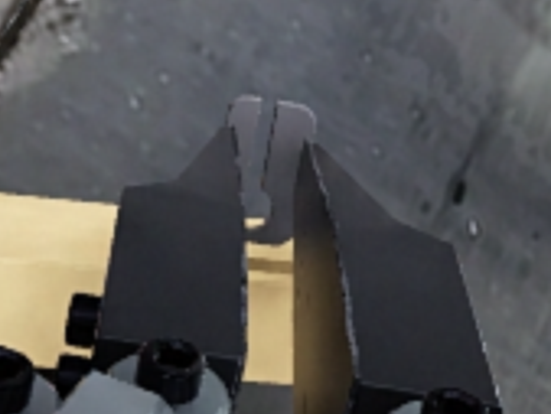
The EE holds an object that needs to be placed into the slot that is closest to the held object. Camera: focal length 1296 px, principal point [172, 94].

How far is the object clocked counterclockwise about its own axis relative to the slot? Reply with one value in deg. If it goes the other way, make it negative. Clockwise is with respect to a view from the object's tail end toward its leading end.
-12
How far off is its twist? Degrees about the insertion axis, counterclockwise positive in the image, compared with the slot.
-12
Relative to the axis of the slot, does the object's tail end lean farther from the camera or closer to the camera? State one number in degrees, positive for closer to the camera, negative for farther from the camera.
4
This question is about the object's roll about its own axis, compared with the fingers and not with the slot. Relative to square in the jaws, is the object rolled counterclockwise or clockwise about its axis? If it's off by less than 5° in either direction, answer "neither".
neither
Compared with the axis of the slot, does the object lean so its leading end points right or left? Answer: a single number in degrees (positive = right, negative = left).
-1
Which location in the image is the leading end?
[247, 241]
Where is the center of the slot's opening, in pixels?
[251, 264]
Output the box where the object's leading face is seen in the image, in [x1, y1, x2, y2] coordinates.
[206, 232, 289, 250]
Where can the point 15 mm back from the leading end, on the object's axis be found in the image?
[269, 131]
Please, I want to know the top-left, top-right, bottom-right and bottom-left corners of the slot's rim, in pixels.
[191, 252], [300, 262], [312, 276], [200, 266]
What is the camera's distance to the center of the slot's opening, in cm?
17.0 cm
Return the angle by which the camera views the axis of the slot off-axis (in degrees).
72°
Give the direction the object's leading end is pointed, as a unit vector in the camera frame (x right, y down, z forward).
[-0.16, 0.95, 0.26]
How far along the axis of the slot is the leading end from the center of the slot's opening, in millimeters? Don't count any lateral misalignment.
3 mm
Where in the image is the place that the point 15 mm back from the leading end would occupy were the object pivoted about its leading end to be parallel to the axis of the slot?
[268, 129]
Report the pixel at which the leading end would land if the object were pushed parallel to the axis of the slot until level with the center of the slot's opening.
[243, 263]
